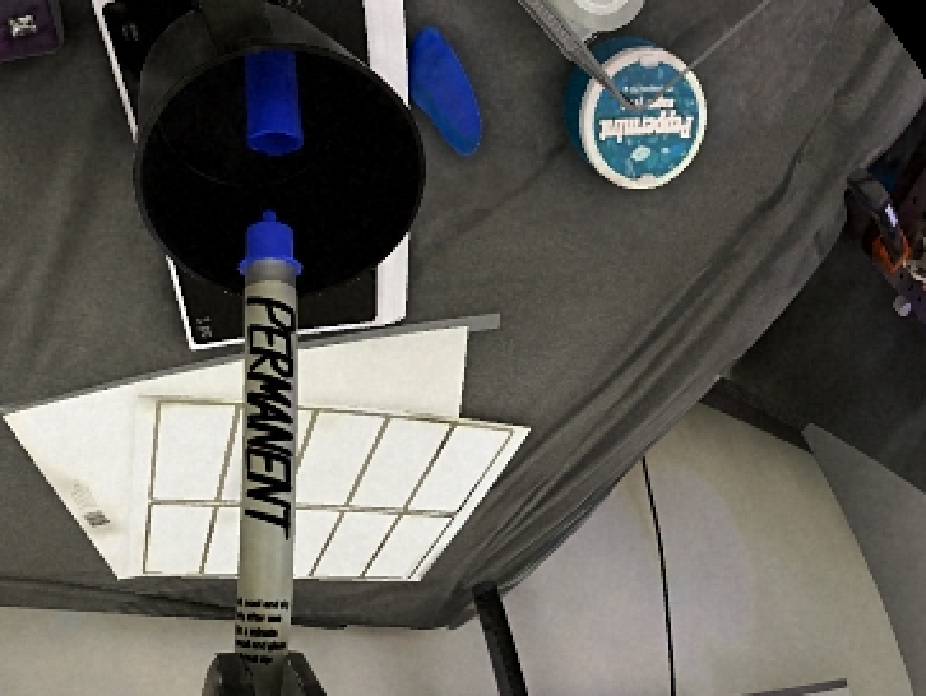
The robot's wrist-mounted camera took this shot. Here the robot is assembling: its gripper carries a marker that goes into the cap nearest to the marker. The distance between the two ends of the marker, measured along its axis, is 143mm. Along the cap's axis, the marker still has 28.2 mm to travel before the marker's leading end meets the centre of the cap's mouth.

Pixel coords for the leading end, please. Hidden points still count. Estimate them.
(268, 210)
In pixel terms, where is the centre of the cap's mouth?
(274, 142)
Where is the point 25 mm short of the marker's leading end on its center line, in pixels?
(270, 285)
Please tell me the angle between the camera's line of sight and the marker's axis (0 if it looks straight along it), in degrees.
59
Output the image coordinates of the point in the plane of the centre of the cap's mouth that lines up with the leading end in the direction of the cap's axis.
(266, 128)
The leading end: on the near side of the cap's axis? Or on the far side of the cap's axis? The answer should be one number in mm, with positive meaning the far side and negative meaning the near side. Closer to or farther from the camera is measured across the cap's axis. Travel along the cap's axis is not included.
-10
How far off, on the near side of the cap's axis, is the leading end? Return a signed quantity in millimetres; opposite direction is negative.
10
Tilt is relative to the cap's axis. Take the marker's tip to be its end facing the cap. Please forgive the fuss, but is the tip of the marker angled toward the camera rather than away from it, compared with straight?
No
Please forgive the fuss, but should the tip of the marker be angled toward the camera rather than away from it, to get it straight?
Yes
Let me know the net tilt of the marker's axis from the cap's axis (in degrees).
10
